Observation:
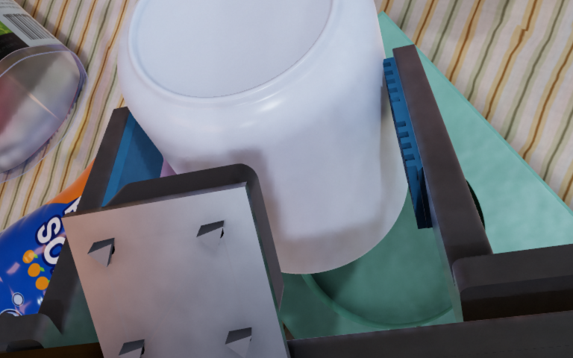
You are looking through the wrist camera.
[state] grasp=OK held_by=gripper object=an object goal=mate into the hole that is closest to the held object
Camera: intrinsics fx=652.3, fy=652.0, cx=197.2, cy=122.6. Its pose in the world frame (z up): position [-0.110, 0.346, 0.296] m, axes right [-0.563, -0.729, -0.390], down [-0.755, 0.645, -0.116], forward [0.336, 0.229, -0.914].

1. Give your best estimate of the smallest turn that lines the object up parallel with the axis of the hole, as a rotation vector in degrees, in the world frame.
[-16, -19, 0]
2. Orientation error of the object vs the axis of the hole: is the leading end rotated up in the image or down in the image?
Down
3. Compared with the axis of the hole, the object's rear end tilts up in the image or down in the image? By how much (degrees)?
25 degrees up
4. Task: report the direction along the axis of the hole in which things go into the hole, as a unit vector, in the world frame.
[0.00, 0.00, -1.00]
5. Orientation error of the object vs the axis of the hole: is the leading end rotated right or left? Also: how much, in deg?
1 degree left
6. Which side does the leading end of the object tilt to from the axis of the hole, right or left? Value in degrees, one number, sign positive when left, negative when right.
1
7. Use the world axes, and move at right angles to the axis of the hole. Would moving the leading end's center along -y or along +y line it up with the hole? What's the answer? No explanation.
-y
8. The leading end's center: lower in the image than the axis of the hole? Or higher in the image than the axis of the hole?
Higher
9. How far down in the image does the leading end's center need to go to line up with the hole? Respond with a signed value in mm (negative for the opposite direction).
20
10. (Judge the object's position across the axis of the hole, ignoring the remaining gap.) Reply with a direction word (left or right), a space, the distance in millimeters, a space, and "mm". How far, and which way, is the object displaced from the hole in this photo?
left 23 mm
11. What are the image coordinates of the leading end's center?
(304, 178)
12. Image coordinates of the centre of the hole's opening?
(382, 231)
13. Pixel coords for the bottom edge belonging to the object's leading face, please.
(297, 274)
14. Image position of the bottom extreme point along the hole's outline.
(385, 329)
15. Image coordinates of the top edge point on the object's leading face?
(311, 96)
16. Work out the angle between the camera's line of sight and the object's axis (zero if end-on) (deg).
30
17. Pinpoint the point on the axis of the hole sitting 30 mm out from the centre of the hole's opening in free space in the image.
(371, 234)
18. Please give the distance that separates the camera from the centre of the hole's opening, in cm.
28.1 cm
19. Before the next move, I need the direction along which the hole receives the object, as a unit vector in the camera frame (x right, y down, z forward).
[0.39, 0.12, 0.91]
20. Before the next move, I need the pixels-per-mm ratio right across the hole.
2.5
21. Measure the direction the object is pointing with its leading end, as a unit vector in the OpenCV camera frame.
[0.34, 0.52, 0.78]
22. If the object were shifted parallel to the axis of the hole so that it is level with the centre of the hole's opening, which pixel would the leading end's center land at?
(323, 181)
